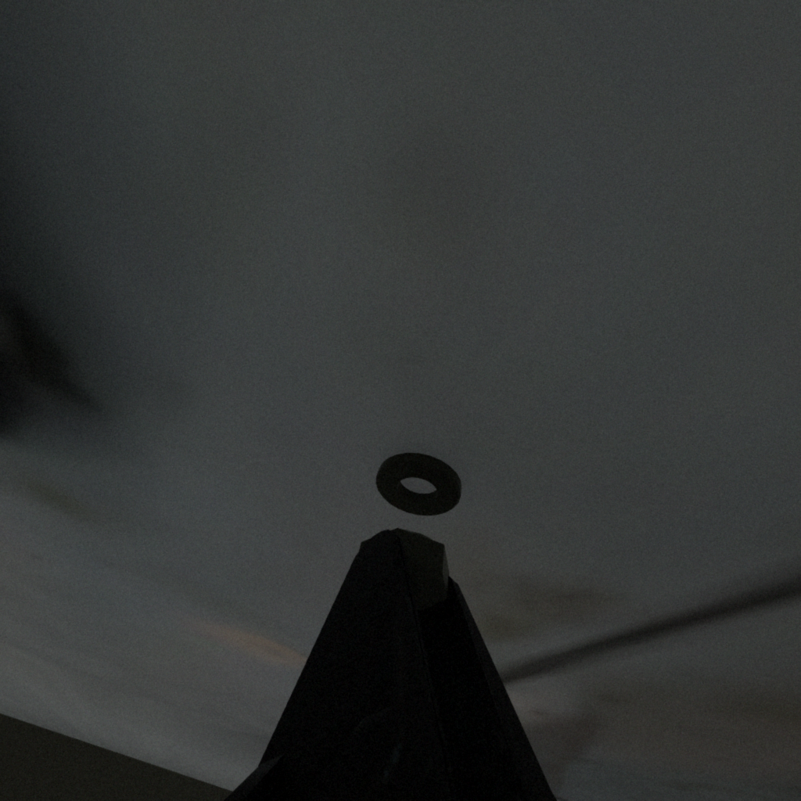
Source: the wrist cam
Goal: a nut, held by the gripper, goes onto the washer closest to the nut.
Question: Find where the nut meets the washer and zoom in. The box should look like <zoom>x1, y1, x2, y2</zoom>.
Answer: <zoom>300, 430, 520, 650</zoom>
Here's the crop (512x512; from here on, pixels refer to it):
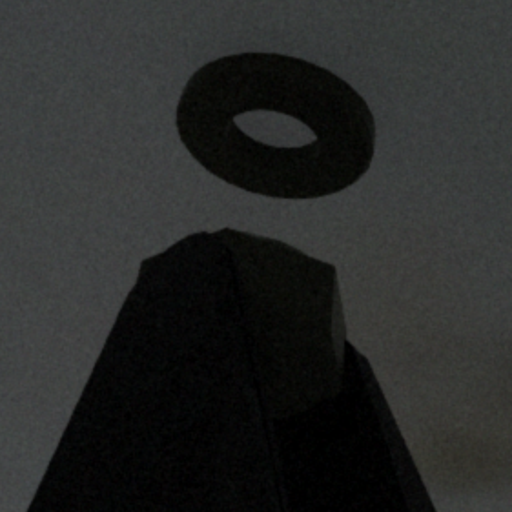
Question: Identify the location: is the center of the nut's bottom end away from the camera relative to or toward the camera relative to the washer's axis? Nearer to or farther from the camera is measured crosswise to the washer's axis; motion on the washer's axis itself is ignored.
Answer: toward
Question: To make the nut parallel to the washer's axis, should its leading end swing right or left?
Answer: right
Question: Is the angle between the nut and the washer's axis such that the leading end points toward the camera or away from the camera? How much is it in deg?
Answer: away, 4°
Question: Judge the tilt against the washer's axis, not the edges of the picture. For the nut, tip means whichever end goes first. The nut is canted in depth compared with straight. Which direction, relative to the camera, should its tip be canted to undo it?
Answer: Toward the camera
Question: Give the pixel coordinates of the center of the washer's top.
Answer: (271, 141)
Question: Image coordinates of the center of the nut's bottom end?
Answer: (246, 286)
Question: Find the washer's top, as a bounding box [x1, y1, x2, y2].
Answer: [175, 73, 373, 201]
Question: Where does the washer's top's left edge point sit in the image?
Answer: (174, 118)
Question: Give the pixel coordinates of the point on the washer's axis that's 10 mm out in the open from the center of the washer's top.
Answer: (249, 243)
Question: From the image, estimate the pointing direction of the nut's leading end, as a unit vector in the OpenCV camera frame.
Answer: [0.14, -0.59, 0.80]
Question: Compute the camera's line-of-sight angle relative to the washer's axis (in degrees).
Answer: 54°
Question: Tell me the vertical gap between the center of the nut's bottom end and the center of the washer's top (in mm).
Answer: 14.3 mm
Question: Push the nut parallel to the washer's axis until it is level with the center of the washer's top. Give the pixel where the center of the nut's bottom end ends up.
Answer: (279, 131)
